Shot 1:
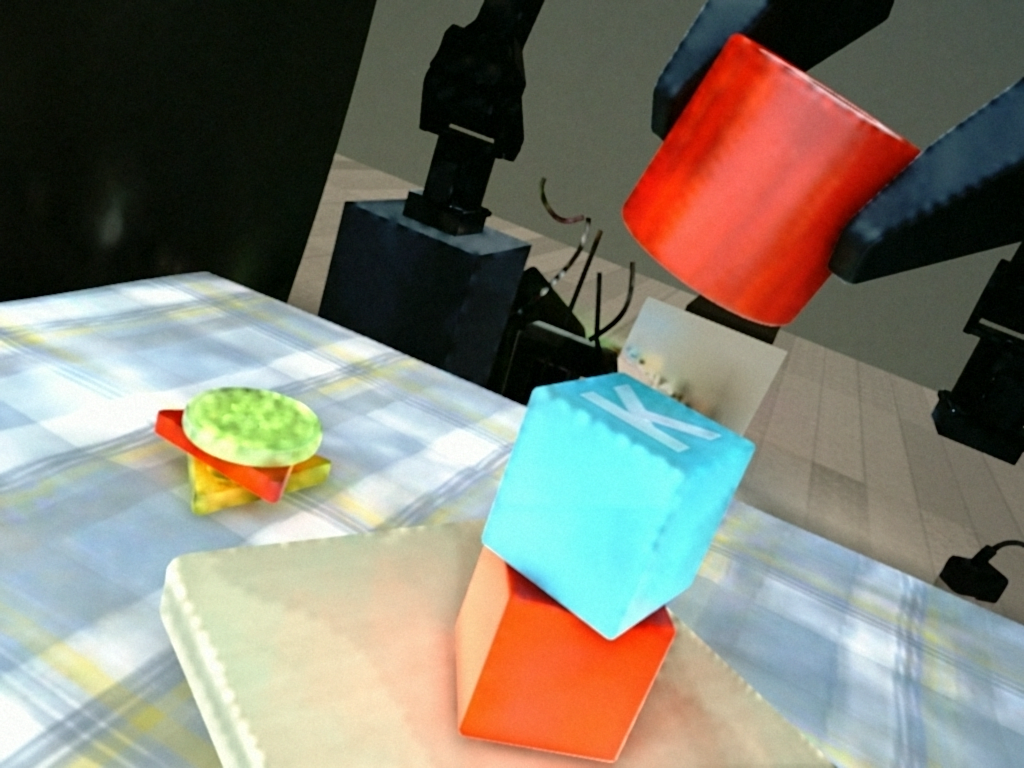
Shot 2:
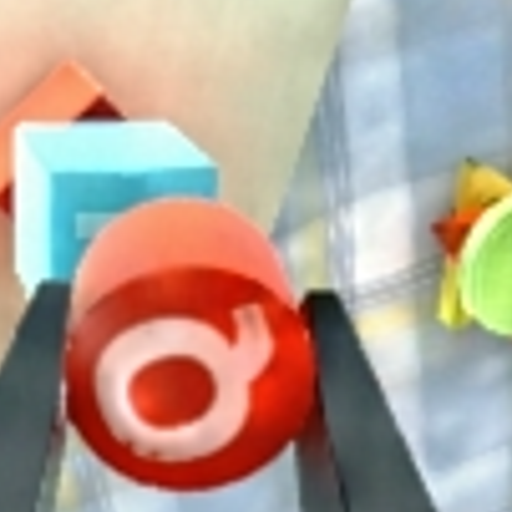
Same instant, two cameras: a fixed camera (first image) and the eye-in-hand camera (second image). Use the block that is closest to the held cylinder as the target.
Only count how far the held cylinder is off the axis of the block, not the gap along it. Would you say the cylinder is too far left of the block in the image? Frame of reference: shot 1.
Yes
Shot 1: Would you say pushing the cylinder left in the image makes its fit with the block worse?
Yes
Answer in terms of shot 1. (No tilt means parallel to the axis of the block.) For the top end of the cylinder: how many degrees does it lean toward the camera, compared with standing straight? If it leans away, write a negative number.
+7°
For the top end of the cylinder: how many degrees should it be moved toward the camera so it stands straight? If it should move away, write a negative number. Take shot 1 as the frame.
-7°
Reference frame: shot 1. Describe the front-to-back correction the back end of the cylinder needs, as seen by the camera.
Leaning away from the camera
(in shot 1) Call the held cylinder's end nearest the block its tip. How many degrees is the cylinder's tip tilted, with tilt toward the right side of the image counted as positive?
-14°
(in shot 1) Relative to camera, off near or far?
Near
